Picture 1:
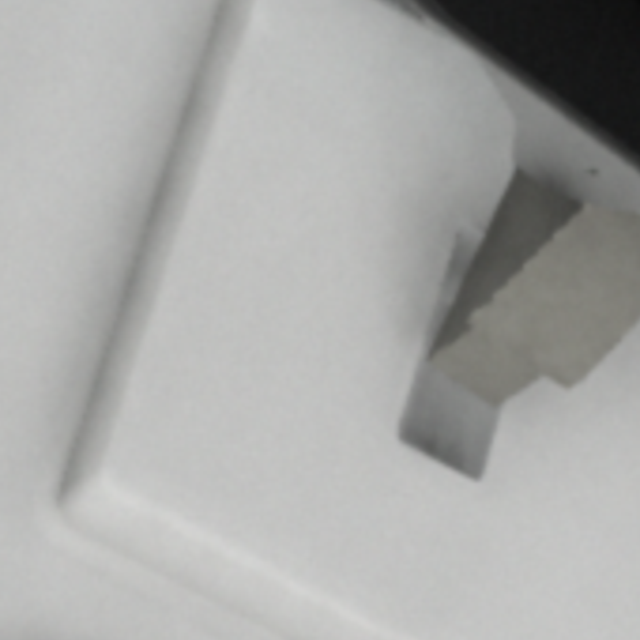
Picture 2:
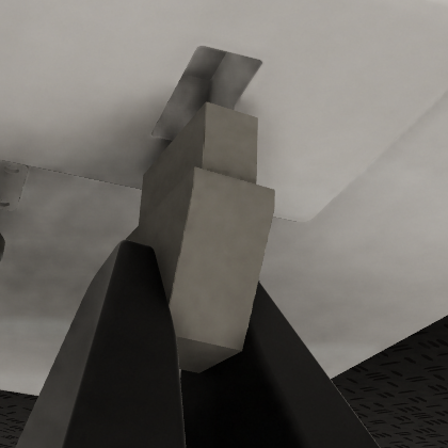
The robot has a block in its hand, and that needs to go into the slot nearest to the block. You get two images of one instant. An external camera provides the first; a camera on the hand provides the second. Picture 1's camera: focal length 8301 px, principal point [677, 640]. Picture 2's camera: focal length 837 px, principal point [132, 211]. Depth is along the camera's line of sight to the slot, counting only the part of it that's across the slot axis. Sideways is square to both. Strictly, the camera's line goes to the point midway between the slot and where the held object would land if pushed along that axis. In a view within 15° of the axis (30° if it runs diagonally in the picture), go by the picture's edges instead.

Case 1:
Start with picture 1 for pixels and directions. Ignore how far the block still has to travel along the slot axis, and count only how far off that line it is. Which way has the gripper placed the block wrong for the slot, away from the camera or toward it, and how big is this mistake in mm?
Away from the camera, 3 mm.

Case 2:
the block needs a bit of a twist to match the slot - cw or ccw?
ccw

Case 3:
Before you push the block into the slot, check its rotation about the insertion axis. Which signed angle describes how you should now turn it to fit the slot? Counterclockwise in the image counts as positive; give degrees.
+7°

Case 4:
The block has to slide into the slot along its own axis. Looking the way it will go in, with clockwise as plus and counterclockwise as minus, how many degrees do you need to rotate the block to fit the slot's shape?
-7°

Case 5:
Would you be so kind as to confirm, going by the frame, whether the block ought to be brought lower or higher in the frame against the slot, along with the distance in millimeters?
Lower, 2 mm

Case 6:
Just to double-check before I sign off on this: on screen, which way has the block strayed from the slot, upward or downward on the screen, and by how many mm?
Upward, 2 mm

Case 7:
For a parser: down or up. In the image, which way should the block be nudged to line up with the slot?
down
